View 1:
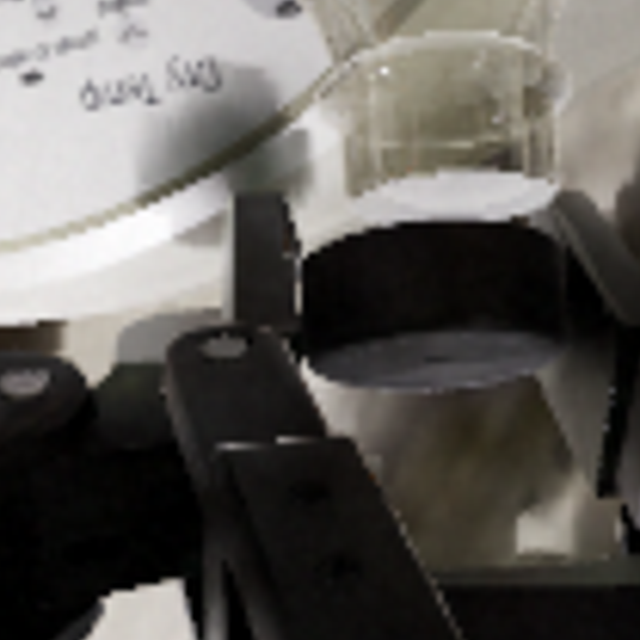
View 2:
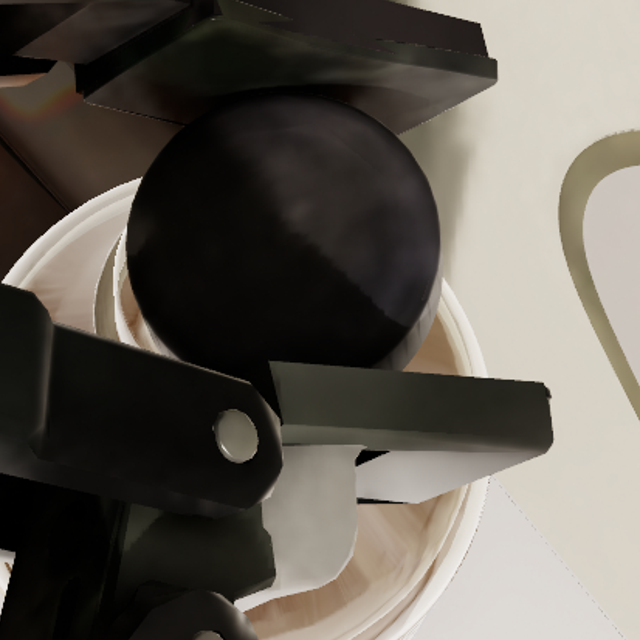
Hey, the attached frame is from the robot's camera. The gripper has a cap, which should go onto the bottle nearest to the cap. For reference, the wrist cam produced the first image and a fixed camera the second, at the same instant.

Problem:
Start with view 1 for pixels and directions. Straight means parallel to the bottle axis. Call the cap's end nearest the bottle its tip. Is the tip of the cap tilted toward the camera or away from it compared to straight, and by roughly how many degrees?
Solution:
Away from the camera, 6°
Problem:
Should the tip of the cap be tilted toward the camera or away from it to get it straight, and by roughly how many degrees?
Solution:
Toward the camera, 6°
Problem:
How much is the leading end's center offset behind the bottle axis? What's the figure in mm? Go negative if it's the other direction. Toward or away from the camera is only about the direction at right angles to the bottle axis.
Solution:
5
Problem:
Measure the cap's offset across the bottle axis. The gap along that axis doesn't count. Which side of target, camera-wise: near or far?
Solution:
Far.
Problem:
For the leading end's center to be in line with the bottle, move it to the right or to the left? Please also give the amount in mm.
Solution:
3 mm right
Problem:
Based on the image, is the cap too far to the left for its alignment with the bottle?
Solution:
Yes
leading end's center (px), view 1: (430, 263)
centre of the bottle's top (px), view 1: (453, 202)
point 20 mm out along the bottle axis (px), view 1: (467, 380)
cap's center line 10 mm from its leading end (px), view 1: (436, 348)
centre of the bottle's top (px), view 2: (233, 274)
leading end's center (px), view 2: (289, 271)
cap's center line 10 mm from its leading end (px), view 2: (282, 241)
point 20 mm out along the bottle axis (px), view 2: (237, 206)
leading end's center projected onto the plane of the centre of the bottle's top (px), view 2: (287, 288)
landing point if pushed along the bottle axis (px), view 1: (426, 214)
